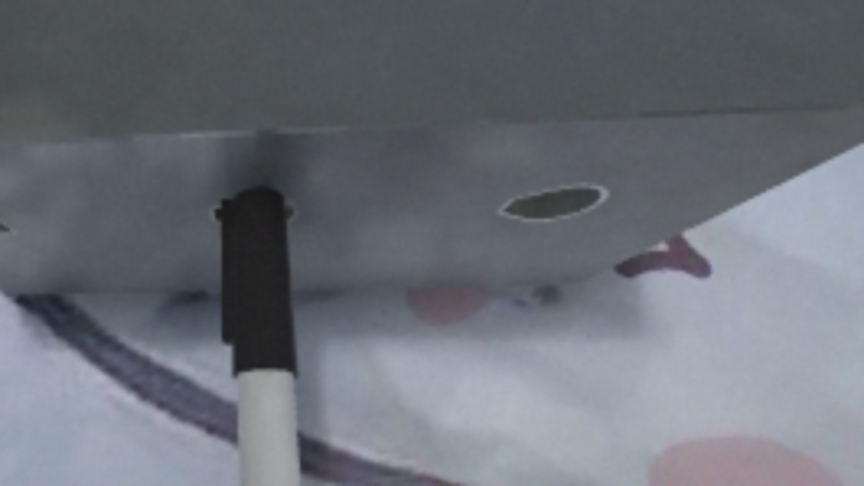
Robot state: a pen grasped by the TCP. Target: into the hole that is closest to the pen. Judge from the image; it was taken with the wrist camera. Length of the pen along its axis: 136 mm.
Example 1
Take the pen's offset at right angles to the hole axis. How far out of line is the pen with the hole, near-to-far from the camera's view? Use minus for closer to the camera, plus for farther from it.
-11 mm
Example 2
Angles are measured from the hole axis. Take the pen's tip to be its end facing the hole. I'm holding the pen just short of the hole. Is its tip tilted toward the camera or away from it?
Away from the camera.
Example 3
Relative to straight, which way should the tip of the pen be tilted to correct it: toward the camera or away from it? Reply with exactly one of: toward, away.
toward
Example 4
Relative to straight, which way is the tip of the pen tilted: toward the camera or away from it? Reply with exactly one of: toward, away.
away
